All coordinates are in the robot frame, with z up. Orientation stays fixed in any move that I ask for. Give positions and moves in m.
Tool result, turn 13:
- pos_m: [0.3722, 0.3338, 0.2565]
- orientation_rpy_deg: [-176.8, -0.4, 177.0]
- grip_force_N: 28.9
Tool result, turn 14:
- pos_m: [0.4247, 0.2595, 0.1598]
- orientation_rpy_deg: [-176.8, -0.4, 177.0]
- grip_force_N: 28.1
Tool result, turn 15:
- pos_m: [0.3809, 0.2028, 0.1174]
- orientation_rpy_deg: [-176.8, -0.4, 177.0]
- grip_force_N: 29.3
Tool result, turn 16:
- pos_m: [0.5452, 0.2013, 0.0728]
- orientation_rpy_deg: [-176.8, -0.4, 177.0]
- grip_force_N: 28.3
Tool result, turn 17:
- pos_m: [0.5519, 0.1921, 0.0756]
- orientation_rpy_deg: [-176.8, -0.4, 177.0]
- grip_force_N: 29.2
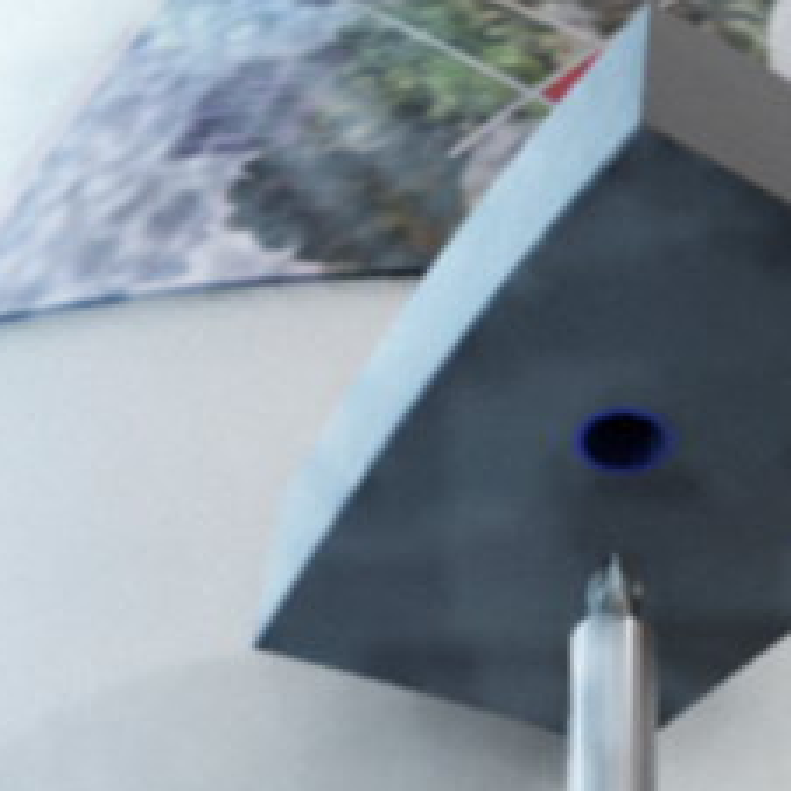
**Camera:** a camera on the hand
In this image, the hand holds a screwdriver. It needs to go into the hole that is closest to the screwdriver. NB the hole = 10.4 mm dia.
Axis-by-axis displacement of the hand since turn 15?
[0.1710, -0.0107, -0.0418]

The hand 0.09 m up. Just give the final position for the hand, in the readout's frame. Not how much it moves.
[0.5519, 0.1921, 0.1656]
